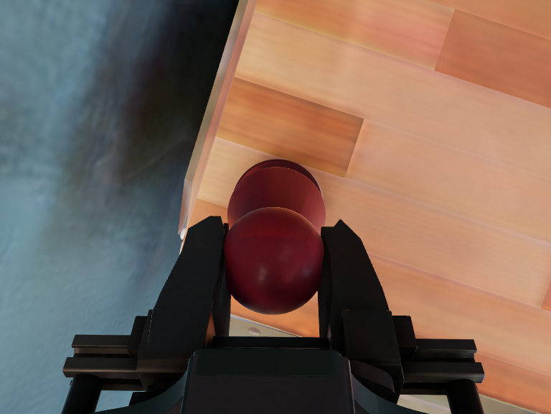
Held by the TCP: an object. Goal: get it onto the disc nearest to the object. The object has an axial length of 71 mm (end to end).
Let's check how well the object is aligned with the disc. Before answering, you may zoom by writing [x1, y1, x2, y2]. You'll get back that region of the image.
[170, 70, 380, 280]
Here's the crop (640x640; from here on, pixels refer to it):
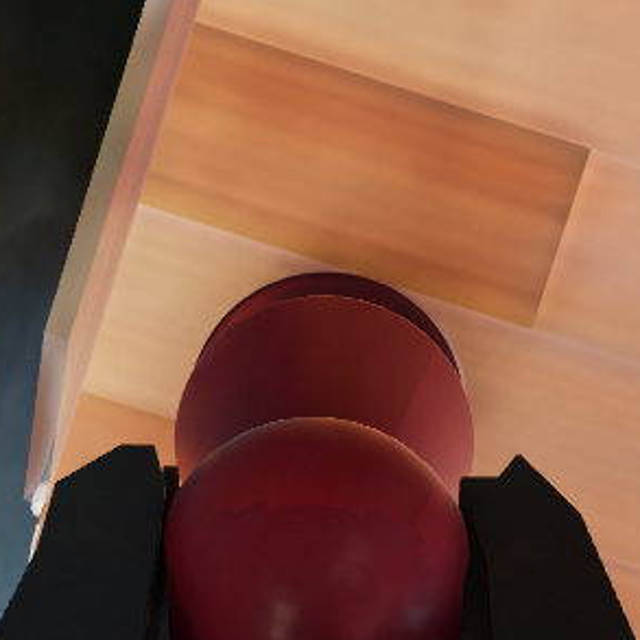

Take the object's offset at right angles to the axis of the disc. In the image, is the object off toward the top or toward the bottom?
Bottom

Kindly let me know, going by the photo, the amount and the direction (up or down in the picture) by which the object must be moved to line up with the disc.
Up, 3 mm

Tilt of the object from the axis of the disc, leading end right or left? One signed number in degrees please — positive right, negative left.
+0.4

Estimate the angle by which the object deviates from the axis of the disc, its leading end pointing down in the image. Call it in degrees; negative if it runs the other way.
-8.9

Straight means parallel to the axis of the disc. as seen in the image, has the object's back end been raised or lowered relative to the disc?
it's been lowered.
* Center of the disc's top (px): (325, 411)
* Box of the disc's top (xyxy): [186, 272, 465, 548]
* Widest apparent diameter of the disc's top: 280 px
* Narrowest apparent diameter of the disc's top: 274 px
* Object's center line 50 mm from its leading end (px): (316, 564)
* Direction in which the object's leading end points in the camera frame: [0.02, -0.23, 0.97]

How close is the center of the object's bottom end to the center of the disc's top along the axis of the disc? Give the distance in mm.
Can't tell exactly when looking along the axis: roughly 9 to 32 mm. A side view would settle it.
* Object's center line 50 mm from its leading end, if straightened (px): (319, 487)
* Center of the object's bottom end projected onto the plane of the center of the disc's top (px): (325, 429)
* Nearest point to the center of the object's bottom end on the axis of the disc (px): (324, 421)
